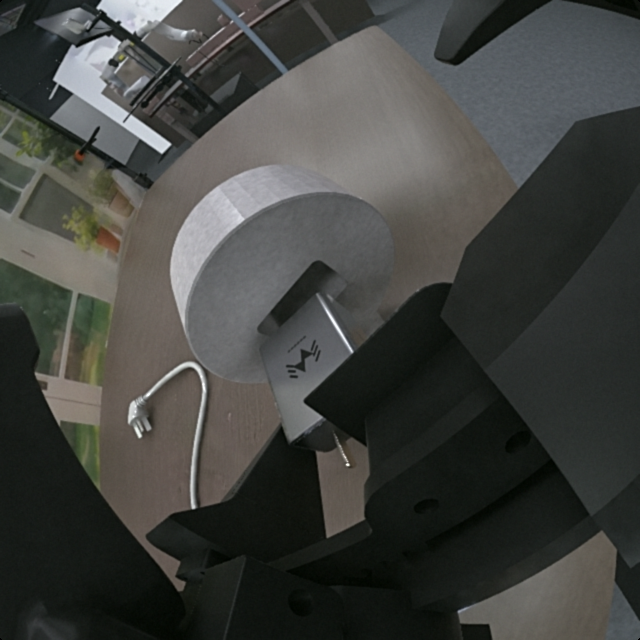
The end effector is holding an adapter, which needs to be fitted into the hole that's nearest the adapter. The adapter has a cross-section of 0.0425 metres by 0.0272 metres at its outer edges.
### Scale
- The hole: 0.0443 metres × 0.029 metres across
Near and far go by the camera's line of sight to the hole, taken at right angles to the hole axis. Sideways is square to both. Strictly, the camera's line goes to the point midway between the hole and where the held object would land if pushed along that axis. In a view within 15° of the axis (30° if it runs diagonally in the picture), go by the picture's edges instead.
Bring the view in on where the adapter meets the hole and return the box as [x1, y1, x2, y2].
[170, 150, 530, 510]
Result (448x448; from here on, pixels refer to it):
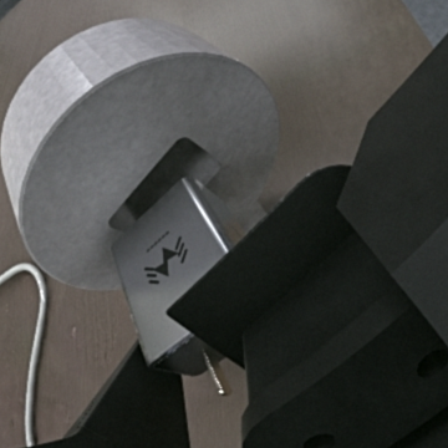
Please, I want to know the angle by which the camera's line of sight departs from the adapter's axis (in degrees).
46 deg
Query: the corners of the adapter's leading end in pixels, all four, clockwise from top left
(106, 248), (187, 171), (229, 205), (154, 271)
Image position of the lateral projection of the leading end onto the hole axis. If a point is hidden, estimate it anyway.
(176, 207)
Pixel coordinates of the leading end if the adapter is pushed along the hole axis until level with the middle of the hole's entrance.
(158, 212)
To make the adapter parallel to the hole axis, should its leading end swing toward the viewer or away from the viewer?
toward
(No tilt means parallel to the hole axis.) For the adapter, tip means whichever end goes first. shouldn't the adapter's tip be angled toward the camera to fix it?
yes
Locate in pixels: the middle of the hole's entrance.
(166, 193)
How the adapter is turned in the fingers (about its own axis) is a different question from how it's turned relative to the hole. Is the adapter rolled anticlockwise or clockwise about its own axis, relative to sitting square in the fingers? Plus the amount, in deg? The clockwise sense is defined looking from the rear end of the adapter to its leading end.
clockwise, 6 deg
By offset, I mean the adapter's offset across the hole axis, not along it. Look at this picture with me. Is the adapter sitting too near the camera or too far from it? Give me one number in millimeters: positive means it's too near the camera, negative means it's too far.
-6.6 mm
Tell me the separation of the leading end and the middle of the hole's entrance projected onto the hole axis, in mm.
8.3 mm
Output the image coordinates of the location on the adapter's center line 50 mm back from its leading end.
(220, 334)
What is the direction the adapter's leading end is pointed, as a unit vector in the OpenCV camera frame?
[-0.34, -0.63, 0.70]
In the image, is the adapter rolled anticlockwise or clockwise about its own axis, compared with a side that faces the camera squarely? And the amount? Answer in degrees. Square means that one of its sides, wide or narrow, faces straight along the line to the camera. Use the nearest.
anticlockwise, 24 deg
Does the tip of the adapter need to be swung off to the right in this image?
No.
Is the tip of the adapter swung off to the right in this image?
Yes.
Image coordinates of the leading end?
(168, 226)
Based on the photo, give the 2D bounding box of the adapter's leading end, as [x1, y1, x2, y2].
[106, 171, 229, 271]
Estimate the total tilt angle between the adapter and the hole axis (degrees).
11 deg
